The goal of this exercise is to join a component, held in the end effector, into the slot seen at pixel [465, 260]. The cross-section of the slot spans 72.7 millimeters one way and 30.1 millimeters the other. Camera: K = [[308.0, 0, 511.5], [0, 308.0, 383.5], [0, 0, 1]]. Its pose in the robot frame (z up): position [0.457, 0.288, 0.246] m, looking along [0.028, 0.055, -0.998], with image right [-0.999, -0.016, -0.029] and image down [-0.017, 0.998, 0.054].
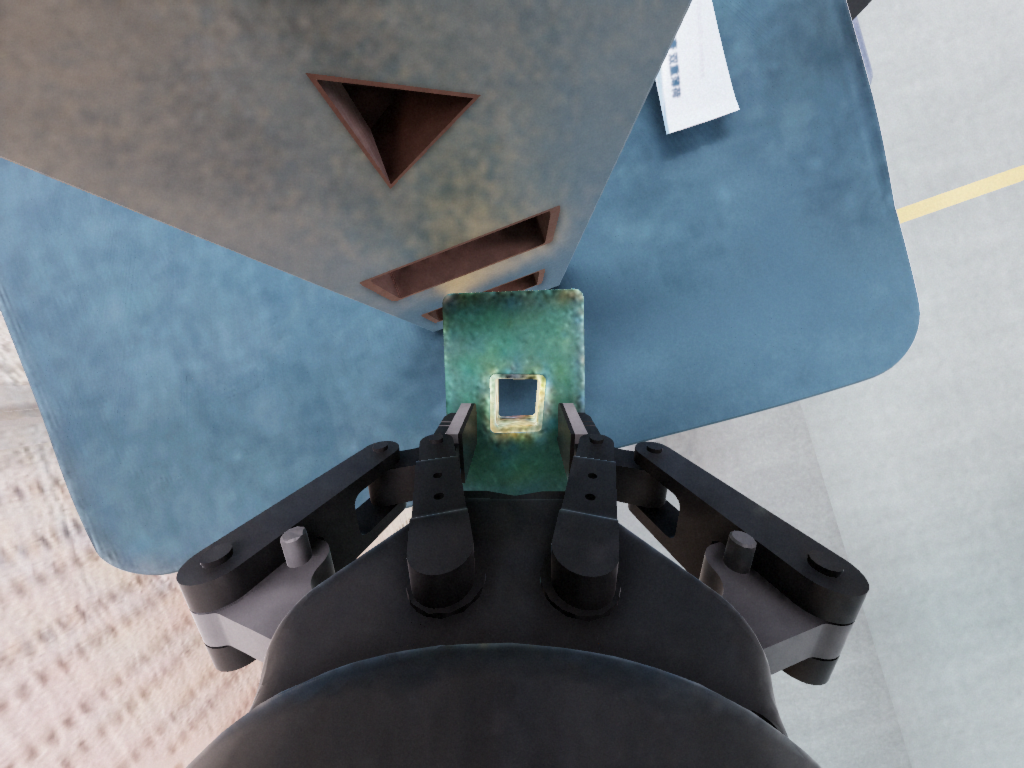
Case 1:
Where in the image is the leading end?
(513, 293)
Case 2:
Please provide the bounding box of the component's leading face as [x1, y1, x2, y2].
[444, 287, 581, 299]
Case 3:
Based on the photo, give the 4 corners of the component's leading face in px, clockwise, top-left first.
(444, 291), (581, 287), (572, 295), (456, 299)
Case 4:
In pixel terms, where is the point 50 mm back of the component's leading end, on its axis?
(515, 387)
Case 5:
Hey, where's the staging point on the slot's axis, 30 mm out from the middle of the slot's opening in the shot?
(490, 327)
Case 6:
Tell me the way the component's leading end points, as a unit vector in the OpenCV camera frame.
[-0.02, -0.99, -0.14]
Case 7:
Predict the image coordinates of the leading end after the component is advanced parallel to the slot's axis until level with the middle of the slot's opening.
(505, 271)
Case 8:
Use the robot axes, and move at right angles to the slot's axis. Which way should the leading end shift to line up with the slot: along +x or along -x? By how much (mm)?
+x, 15 mm
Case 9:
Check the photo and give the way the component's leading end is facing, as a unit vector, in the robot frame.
[0.04, -1.00, 0.08]
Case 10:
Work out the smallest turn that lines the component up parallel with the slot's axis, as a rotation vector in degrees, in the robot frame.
[5, 2, 19]
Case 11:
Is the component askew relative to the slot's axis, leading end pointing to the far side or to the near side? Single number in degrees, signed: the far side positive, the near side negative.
-5
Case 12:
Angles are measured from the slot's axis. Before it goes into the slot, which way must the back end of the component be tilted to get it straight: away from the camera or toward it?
The back end must be tilted 5° toward the camera.
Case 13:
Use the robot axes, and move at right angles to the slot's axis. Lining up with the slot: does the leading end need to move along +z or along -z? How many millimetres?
+z, 33 mm
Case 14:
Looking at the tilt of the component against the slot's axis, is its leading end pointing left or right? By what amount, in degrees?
Right, 19°
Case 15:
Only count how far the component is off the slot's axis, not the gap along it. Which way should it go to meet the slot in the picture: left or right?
Left
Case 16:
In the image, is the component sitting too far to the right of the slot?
Yes
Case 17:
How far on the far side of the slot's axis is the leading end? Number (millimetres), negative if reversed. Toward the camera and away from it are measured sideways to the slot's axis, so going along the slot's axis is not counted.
33
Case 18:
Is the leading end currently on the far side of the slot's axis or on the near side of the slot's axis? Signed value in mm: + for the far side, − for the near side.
33
